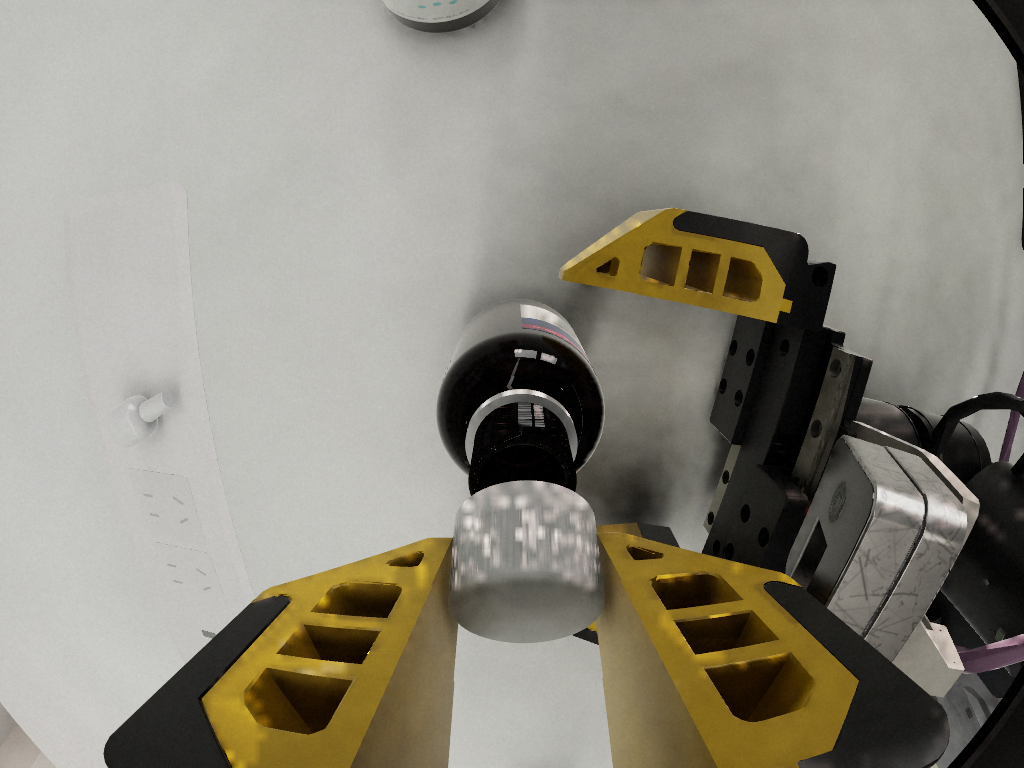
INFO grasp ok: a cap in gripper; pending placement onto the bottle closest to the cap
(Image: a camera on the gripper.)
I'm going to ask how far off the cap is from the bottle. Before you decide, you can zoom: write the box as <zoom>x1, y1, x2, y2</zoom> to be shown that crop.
<zoom>370, 400, 630, 660</zoom>
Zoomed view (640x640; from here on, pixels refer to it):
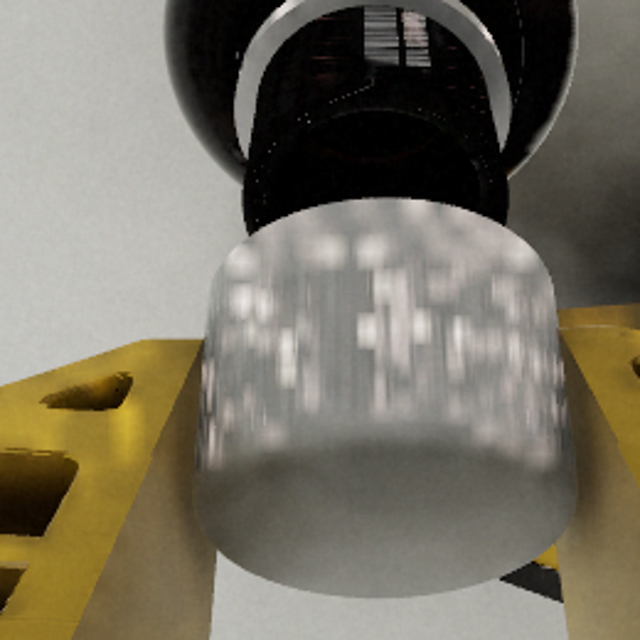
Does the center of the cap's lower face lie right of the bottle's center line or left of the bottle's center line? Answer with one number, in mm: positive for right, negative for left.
0.2
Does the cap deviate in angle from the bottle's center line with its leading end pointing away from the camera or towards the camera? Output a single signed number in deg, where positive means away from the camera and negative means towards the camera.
-17.9
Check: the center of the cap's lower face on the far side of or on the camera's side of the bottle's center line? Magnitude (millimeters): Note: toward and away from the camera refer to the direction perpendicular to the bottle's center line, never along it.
2.8 mm to the far side
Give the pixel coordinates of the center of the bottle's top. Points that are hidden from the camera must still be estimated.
(375, 205)
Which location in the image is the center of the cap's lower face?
(380, 311)
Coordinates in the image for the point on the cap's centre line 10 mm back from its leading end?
(383, 416)
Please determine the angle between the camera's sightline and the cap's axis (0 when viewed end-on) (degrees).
53.1
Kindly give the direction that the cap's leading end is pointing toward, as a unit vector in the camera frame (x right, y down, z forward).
[0.00, -0.60, 0.80]
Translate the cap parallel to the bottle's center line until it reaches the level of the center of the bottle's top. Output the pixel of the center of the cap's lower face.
(378, 232)
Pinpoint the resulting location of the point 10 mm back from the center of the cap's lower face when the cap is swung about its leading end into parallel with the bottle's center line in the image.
(383, 389)
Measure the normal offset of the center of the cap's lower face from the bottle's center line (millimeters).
2.8
